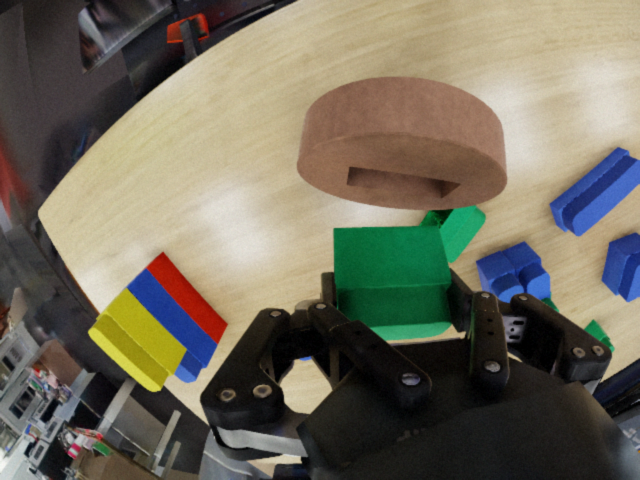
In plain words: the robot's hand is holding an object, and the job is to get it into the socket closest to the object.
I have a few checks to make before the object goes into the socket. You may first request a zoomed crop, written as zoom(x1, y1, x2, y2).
zoom(280, 100, 570, 390)
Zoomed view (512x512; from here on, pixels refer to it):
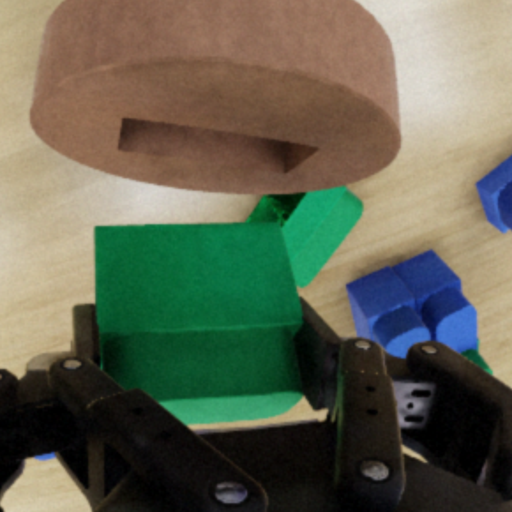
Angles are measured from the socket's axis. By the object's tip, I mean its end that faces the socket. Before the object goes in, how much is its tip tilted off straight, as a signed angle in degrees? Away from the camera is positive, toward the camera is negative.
+26°
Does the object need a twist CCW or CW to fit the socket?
It needs a 2° twist CW.
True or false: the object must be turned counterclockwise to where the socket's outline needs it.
False
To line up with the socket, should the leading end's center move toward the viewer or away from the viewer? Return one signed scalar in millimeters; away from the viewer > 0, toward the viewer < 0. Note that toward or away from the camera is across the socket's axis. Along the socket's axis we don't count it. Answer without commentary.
-9.3
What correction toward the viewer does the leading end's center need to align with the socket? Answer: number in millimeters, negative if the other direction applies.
9.3
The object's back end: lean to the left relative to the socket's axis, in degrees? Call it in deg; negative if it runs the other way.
-12
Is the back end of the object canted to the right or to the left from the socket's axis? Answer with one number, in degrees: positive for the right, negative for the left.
12
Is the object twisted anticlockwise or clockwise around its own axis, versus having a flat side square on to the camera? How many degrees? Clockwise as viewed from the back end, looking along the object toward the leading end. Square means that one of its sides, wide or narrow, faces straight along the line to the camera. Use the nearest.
12° clockwise
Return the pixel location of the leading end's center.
(184, 249)
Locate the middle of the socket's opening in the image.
(214, 147)
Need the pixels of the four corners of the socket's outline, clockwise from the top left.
(122, 117), (321, 147), (285, 174), (117, 150)
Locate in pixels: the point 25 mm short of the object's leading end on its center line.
(192, 313)
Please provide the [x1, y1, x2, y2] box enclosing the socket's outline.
[117, 117, 321, 174]
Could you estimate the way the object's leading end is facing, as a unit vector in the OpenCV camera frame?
[0.00, -0.83, 0.56]
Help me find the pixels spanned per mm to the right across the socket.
2.9
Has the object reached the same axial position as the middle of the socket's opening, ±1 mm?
No
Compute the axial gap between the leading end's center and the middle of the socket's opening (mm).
34.9
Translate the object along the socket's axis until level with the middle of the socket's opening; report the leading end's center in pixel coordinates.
(192, 154)
